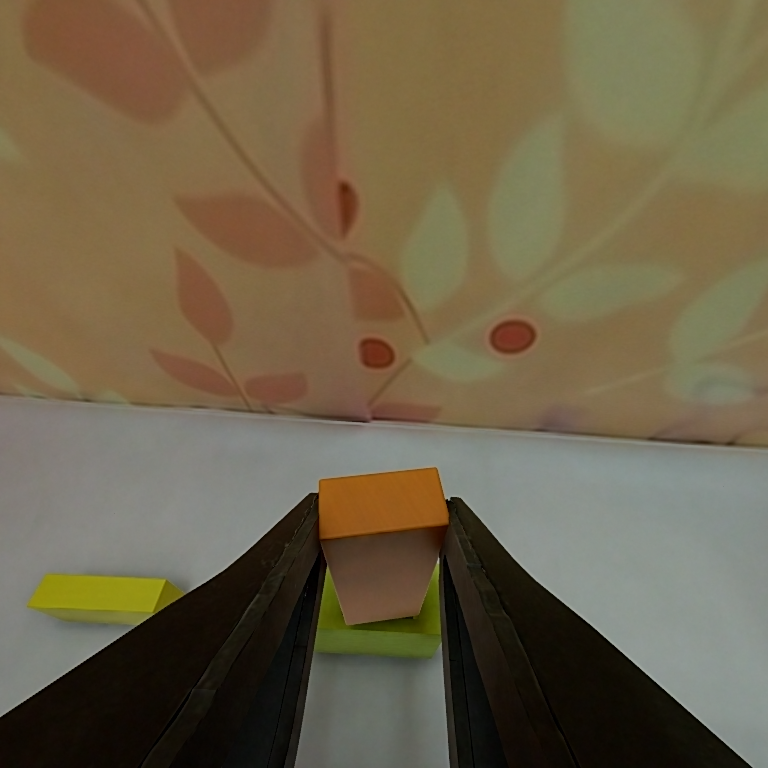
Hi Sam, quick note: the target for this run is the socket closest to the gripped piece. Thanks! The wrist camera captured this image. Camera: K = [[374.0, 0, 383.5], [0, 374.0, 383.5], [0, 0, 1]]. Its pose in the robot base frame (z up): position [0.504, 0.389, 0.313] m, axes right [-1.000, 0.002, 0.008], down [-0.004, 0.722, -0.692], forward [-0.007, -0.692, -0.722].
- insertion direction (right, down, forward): [-0.01, 0.69, 0.72]
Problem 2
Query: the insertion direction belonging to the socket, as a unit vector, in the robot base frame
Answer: [0.00, 0.00, -1.00]
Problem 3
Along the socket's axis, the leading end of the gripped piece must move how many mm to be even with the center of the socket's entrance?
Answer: Unclear when looking along the axis: roughly 0 to 13 mm. A look from the side would settle it.
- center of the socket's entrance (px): (381,594)
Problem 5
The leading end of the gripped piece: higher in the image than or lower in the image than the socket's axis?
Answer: lower
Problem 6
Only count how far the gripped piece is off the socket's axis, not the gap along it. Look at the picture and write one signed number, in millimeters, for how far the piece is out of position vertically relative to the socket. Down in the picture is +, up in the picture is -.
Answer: +2.8 mm
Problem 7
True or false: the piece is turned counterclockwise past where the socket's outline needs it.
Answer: True
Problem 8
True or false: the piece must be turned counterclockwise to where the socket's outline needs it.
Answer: False
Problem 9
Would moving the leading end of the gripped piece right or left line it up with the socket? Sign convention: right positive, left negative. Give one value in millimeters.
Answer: 0.2
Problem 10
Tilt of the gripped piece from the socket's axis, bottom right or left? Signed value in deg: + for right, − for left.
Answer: 0
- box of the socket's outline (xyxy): [341, 570, 419, 619]
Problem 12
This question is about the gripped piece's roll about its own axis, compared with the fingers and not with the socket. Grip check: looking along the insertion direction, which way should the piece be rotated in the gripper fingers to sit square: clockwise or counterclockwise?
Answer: Clockwise
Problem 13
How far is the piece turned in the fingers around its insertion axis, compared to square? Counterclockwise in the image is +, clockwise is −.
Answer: 10°
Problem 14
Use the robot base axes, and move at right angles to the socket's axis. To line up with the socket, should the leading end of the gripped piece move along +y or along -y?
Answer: -y
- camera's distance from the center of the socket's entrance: 17.6 cm
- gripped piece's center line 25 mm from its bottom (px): (381,582)
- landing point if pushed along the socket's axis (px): (380,601)
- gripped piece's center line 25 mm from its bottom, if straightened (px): (380,580)
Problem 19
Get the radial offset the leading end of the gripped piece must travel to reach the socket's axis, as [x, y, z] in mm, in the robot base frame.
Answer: [-0.2, -2.8, 0.0]
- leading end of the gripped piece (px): (380,600)
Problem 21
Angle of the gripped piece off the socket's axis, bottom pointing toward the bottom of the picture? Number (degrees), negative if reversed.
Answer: -1
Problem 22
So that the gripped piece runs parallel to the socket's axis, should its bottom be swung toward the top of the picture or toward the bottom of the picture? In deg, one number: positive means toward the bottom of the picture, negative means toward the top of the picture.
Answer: 1
